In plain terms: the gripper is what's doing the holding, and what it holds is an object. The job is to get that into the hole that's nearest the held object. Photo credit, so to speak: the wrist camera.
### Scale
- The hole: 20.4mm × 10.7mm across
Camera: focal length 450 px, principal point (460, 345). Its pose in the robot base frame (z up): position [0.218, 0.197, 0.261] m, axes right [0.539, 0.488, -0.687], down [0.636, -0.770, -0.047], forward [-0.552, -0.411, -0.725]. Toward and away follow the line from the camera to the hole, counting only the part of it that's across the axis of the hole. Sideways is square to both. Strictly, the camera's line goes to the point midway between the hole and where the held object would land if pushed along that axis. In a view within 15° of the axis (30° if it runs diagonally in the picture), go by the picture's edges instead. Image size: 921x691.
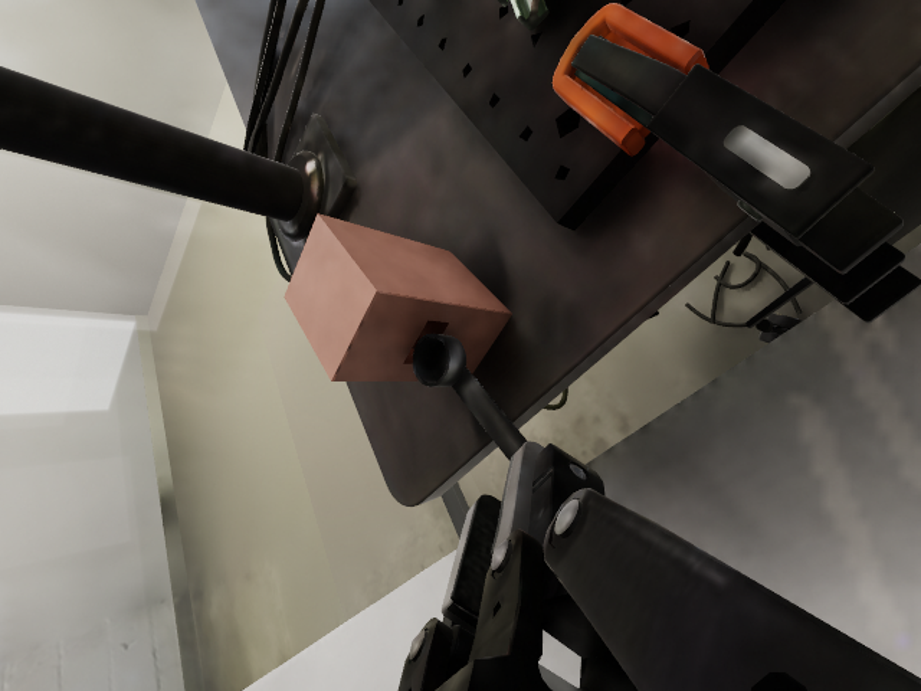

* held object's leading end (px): (425, 343)
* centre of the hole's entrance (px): (426, 343)
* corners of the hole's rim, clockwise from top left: (428, 320), (449, 322), (424, 364), (403, 363)
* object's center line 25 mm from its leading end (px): (463, 390)
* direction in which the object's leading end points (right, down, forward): [-0.55, -0.63, 0.56]
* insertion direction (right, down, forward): [-0.54, -0.64, 0.55]
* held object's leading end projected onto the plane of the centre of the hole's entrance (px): (423, 341)
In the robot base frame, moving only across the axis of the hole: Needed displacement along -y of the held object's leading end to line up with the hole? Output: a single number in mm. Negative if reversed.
0.7
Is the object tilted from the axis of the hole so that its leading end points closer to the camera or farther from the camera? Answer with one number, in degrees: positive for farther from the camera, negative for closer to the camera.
0
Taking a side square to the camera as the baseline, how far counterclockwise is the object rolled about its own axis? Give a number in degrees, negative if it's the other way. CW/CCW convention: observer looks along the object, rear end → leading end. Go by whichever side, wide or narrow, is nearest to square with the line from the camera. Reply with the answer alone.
30
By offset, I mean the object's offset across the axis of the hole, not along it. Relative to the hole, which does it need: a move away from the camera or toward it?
away
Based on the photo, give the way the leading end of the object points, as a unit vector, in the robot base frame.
[-1.00, -0.01, 0.00]
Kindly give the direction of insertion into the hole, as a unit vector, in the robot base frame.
[-1.00, 0.00, 0.00]
